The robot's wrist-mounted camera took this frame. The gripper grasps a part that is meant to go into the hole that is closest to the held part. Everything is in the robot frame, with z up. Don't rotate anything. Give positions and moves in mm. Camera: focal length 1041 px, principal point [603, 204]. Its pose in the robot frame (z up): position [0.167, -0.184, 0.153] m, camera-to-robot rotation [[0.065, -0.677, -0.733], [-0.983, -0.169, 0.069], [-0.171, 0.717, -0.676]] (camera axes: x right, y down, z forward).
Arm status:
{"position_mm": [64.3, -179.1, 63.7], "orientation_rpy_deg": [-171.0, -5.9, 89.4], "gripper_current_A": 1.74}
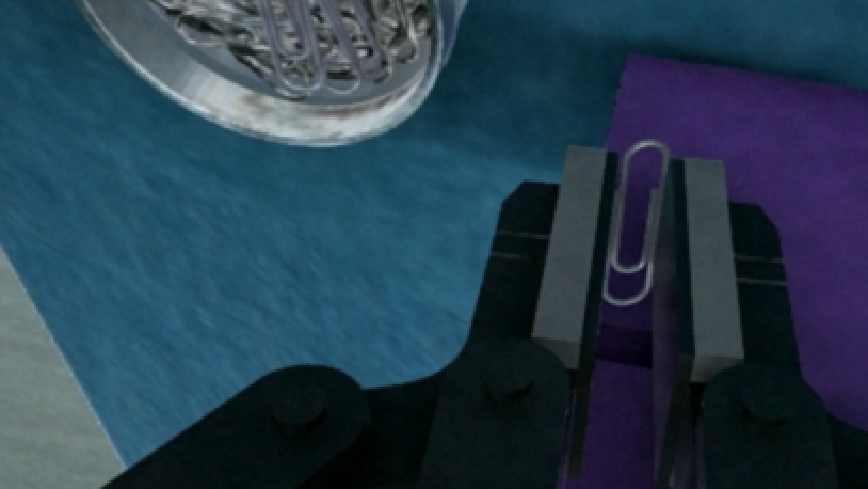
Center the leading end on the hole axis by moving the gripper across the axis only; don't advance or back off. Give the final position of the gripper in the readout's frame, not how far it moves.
[64.3, -181.8, 70.2]

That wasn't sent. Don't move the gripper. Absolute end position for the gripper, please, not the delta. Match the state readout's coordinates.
[64.3, -179.1, 63.7]
